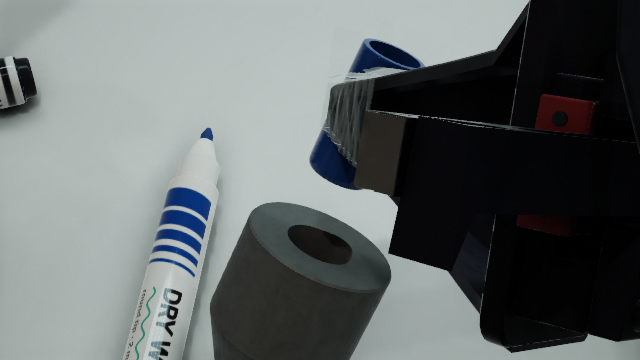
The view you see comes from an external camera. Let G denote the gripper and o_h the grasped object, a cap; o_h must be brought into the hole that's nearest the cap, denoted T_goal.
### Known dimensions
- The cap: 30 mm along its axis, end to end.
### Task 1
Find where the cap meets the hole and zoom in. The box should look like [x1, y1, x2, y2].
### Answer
[150, 10, 460, 320]
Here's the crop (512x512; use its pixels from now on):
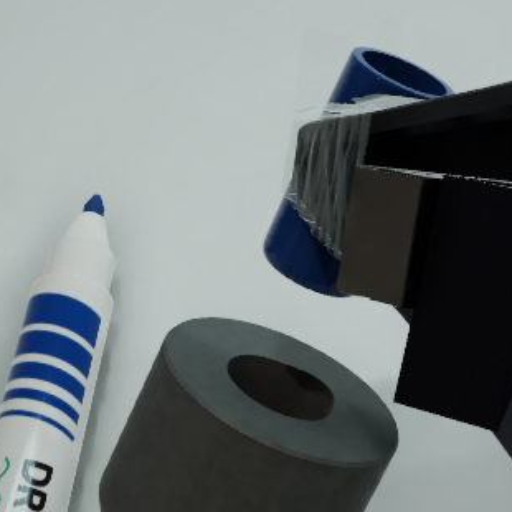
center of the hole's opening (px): (283, 386)
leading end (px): (314, 270)
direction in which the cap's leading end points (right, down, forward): [-0.40, 0.84, 0.36]
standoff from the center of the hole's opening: 19.7 mm
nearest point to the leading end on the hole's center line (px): (340, 270)
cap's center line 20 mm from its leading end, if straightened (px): (375, 143)
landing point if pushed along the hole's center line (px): (257, 388)
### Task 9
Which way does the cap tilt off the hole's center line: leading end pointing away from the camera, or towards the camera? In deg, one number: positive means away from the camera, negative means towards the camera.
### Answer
0
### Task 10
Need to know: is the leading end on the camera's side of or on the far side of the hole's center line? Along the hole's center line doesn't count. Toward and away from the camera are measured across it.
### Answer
camera's side
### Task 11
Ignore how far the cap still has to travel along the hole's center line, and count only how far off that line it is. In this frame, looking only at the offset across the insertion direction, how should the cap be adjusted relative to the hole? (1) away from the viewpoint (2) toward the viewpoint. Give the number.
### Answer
1
